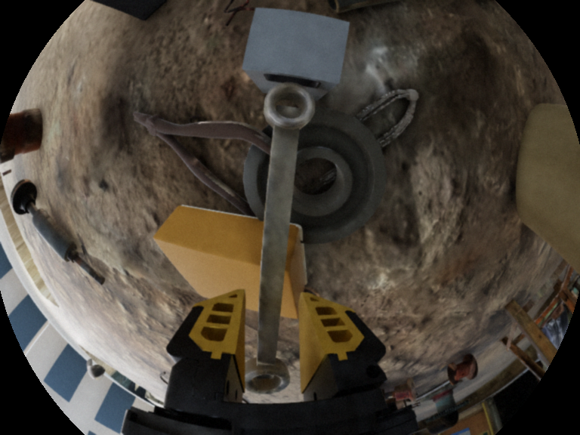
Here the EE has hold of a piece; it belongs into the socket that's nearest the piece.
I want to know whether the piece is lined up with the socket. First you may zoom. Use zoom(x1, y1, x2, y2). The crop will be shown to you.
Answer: zoom(140, 30, 400, 290)
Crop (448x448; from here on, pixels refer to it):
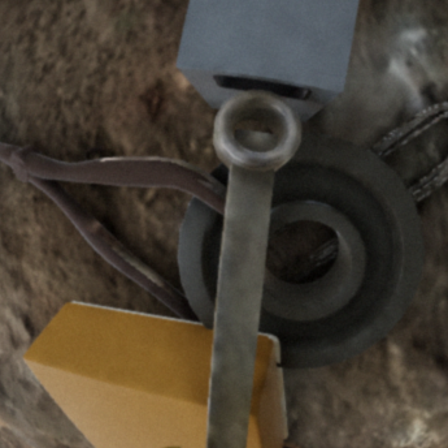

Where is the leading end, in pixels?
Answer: [259, 98]

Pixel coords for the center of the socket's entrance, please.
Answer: [262, 87]

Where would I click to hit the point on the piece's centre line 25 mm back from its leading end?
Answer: [252, 164]

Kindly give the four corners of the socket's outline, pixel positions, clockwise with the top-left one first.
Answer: [216, 75], [309, 89], [301, 99], [222, 87]

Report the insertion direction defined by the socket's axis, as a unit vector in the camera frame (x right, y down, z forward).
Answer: [0.16, -0.89, -0.43]

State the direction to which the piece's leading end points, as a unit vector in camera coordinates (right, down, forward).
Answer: [0.08, -0.99, -0.15]

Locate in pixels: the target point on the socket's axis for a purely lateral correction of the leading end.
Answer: [260, 99]

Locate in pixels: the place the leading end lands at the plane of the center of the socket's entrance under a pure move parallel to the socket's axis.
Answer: [261, 85]

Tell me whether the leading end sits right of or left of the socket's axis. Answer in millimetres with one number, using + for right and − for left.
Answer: -0.5

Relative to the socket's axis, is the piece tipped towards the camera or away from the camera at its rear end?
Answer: Towards

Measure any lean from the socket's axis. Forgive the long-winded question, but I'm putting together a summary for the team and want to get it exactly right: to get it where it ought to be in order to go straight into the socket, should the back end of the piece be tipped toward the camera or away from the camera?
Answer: Away

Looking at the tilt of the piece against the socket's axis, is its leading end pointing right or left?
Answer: Left

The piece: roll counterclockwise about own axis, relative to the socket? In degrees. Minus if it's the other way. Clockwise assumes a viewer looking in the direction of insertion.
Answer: -8

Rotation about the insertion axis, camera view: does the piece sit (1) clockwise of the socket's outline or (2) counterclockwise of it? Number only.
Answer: 1

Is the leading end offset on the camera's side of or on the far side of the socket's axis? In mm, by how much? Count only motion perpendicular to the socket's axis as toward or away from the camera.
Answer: Unclear from this view: probably between 7.0 mm to the camera's side and 3.0 mm to the far side. I'd look again from closer, or from another side.

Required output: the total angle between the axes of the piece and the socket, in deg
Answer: 18

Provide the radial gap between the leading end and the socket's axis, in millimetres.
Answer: 2.6
